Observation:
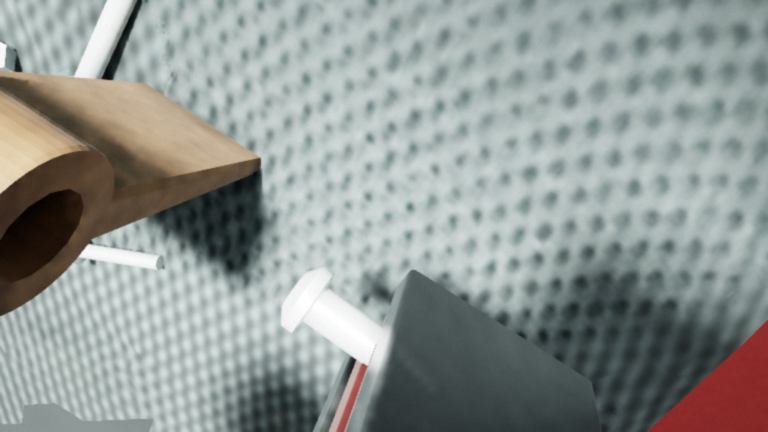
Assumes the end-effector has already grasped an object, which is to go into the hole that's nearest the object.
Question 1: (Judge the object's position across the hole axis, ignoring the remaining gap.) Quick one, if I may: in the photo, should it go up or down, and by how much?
Down, 9.1 mm
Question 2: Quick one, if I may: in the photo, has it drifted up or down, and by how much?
Up, 9.1 mm
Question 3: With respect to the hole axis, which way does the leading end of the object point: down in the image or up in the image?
up
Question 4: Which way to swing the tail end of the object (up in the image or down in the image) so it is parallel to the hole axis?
up
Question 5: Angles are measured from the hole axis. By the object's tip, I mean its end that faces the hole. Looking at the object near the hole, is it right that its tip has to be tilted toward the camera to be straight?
No
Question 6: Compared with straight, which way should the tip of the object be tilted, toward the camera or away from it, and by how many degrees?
Away from the camera, 2°
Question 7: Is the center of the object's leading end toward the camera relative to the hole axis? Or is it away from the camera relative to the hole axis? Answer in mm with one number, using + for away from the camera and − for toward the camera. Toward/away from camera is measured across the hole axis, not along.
7.9
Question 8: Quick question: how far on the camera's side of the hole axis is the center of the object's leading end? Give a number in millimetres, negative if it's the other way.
-7.9
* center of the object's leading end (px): (294, 289)
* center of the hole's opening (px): (40, 236)
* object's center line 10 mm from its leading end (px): (368, 342)
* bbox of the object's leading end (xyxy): [272, 259, 315, 319]
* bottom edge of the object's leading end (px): (272, 319)
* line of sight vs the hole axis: 63°
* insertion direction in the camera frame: [-0.84, -0.54, 0.03]
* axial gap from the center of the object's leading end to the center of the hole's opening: 21.8 mm
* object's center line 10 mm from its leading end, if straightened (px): (370, 338)
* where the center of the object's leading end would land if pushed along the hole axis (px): (130, 183)
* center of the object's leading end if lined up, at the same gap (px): (234, 363)
